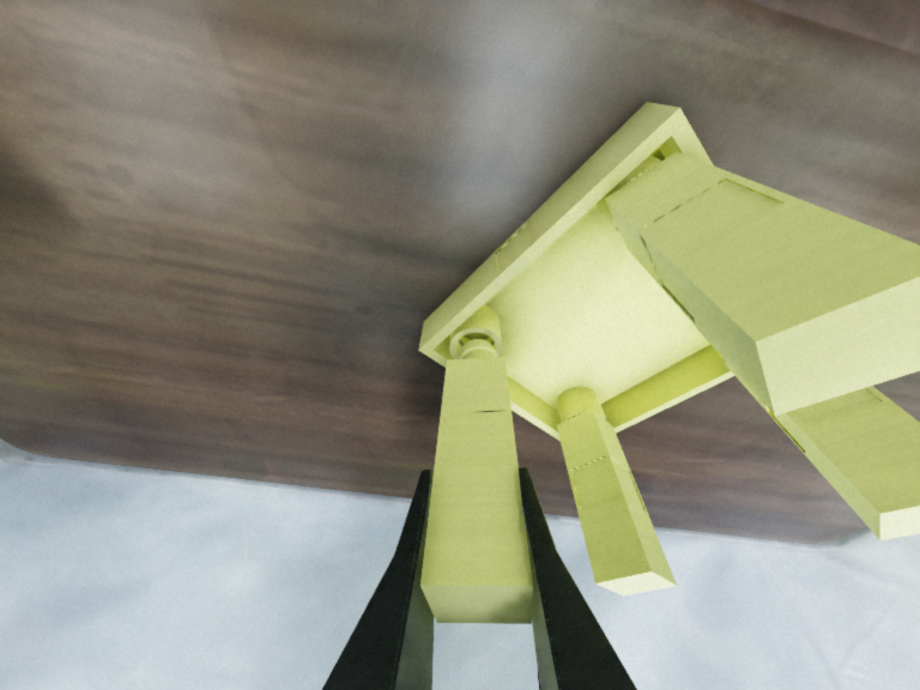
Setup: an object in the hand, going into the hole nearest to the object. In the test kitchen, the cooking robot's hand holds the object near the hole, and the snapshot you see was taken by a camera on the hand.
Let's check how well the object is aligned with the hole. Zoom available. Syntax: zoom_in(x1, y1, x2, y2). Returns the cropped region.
zoom_in(410, 300, 610, 500)
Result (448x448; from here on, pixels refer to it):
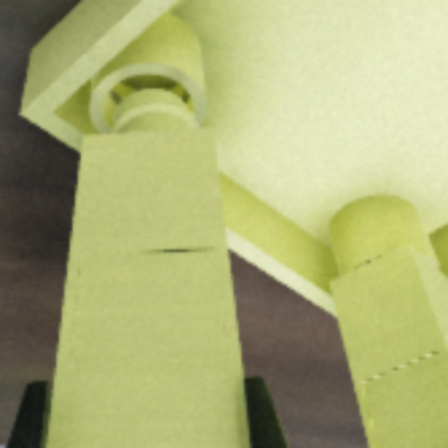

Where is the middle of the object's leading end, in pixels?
(151, 118)

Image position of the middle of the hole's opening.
(148, 110)

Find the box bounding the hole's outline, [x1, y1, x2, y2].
[103, 74, 193, 143]

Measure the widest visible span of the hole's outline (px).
91

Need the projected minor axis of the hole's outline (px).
69

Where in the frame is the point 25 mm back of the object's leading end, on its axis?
(152, 180)

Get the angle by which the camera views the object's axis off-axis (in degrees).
36

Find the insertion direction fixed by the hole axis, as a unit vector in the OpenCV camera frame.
[0.02, -0.64, 0.77]

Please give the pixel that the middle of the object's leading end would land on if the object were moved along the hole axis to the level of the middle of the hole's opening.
(151, 109)

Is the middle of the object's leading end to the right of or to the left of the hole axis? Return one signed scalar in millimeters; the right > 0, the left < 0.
0.9

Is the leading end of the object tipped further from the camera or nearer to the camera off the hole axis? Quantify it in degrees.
5° further

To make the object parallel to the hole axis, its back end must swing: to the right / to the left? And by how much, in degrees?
1° right
